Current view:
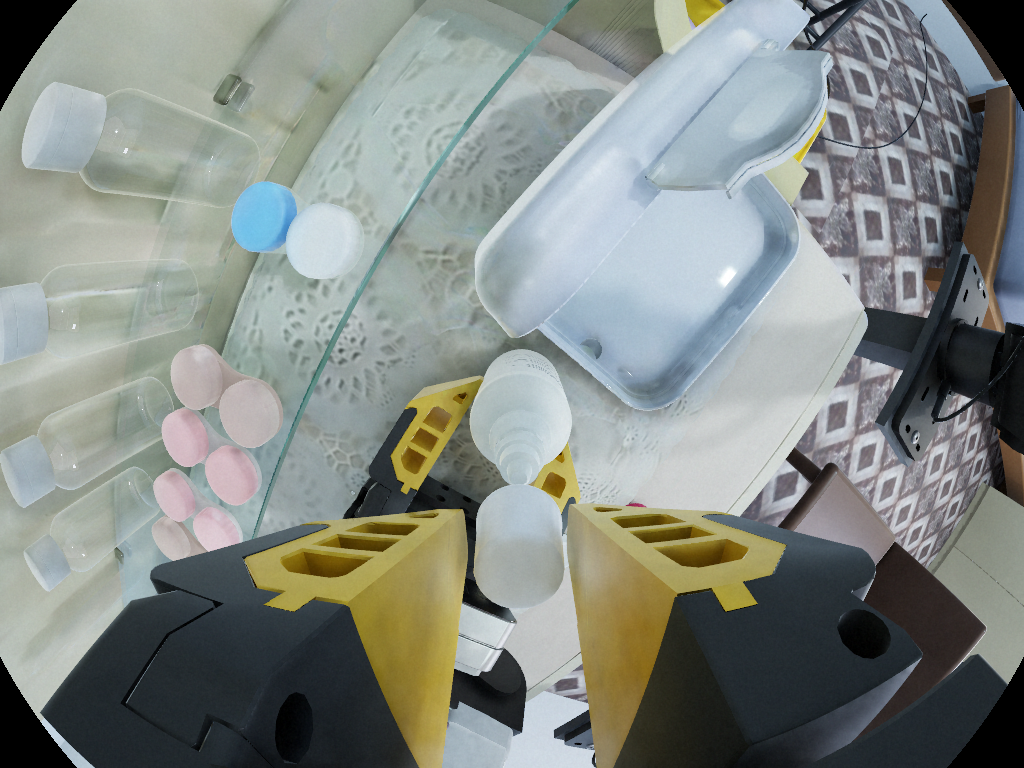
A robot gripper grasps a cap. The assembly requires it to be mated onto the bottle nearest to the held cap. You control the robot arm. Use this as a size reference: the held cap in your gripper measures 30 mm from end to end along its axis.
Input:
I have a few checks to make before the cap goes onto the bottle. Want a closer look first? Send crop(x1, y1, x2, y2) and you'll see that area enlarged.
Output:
crop(420, 430, 590, 600)
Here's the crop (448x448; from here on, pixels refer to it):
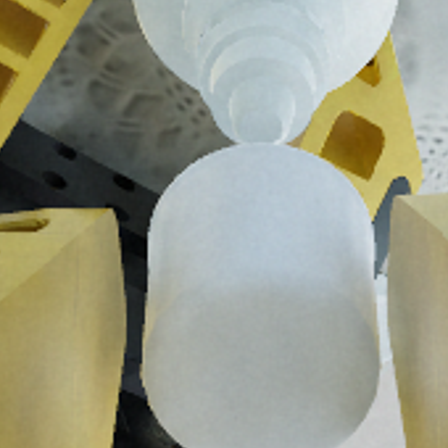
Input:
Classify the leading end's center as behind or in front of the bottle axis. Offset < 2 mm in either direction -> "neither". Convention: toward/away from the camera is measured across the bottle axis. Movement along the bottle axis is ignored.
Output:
behind
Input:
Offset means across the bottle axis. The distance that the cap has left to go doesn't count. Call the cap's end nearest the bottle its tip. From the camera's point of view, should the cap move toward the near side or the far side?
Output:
Toward the near side.
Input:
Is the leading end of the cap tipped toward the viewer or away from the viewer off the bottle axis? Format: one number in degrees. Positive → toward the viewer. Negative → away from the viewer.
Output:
-13
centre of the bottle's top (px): (261, 128)
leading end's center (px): (261, 248)
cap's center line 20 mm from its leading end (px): (261, 328)
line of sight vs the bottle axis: 28°
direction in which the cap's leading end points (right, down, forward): [0.02, -0.04, 1.00]
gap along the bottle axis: 14.3 mm
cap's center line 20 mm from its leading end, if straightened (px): (260, 366)
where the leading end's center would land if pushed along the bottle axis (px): (261, 181)
